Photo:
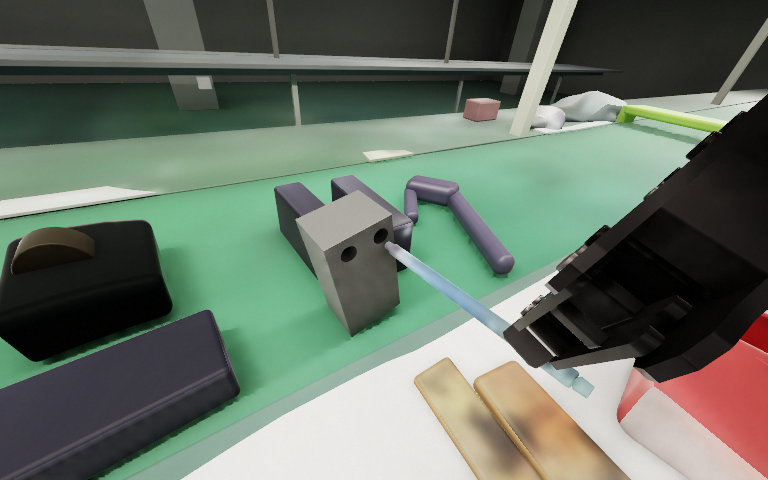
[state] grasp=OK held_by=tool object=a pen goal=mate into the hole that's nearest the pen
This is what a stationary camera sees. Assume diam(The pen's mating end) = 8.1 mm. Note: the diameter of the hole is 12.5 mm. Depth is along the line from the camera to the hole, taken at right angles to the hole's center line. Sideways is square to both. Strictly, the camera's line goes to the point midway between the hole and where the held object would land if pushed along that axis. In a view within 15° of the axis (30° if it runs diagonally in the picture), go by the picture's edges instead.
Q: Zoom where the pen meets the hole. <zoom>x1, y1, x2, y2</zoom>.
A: <zoom>340, 200, 440, 300</zoom>
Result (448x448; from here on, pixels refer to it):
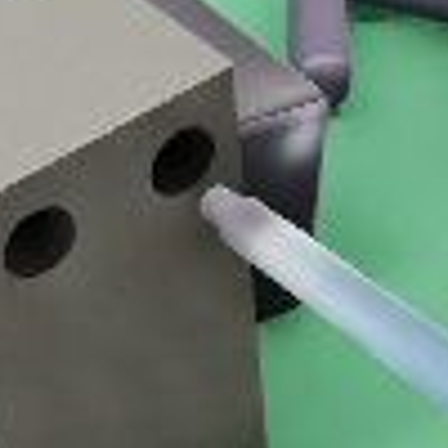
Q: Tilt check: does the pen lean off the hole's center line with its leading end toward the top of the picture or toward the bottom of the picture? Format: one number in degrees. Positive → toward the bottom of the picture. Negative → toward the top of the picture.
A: 3
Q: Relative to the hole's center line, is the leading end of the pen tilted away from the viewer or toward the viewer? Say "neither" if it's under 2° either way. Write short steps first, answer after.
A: If it were straight, the pen would be seen about 52° from end-on
It's seen about 48° from end-on
Its back end leans 52 - 48 = 4° toward the viewer, so its leading end points away from the viewer
=> away
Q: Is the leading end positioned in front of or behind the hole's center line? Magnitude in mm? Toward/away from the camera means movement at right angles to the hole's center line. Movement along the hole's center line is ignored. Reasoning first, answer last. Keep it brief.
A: Leading end at x=214, y=202, hole at x=182, y=161
Gap along the axis ≈ 4.4 mm
Pushed straight in, it lands at x=197, y=187
Its miss has a component of 28.0 px away from the viewer
Scale that way ≈ 4.01 px/mm
Offset = 28.0 / 4.01 = 7.0 mm
=> 7.0 mm behind
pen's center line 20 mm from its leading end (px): x=295, y=261
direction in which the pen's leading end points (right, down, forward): [-0.59, -0.42, 0.69]
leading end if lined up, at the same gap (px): x=200, y=175
